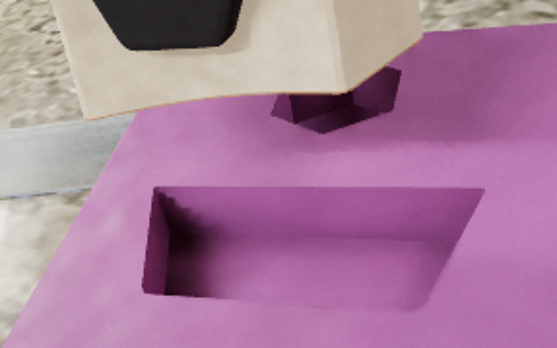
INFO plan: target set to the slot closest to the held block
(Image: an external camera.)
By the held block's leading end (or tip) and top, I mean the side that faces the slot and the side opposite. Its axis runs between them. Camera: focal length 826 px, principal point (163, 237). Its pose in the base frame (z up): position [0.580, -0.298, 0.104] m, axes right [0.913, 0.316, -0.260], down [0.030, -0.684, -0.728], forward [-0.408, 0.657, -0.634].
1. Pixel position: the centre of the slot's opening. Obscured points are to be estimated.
(289, 240)
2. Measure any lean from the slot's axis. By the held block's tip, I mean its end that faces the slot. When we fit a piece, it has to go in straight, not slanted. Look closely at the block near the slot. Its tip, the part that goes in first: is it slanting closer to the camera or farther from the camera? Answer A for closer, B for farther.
A
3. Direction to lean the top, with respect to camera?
Toward the camera.
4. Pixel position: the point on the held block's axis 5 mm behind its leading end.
(223, 47)
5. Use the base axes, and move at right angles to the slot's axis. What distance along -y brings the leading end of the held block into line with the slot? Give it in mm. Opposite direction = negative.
7.5
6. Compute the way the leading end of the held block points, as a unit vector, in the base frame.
[0.07, -0.27, -0.96]
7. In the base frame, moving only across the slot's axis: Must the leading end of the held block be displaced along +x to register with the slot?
yes
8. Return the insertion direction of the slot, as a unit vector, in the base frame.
[0.00, 0.00, -1.00]
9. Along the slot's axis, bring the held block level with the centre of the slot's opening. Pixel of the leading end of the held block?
(261, 205)
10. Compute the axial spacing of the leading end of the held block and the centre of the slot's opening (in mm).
22.3 mm
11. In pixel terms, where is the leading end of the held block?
(231, 82)
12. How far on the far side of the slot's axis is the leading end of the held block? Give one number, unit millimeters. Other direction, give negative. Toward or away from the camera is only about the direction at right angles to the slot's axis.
9.2
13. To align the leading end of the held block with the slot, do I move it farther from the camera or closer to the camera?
closer
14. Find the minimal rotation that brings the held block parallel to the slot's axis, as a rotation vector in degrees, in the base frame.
[15, 4, 0]
